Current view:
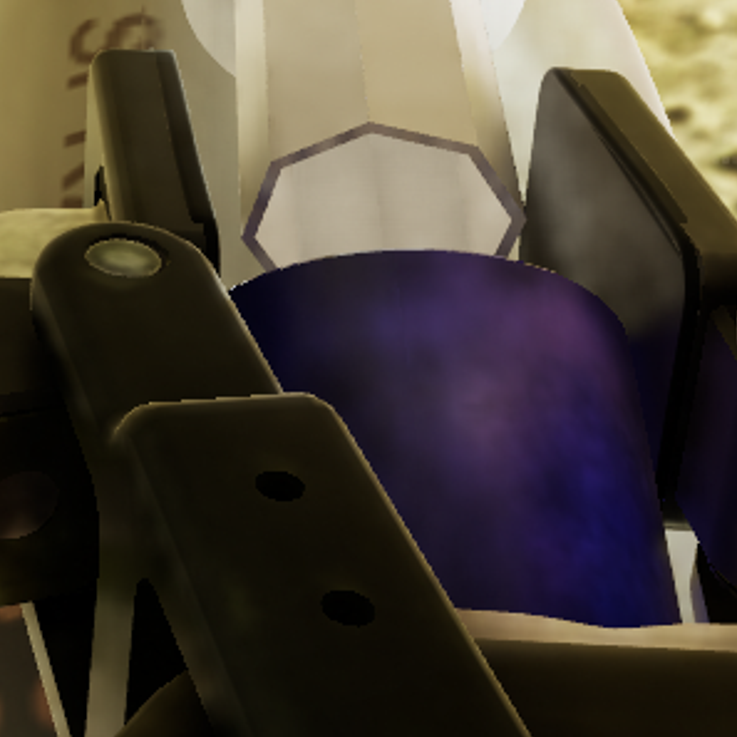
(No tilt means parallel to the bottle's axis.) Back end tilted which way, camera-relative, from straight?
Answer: Away from the camera.
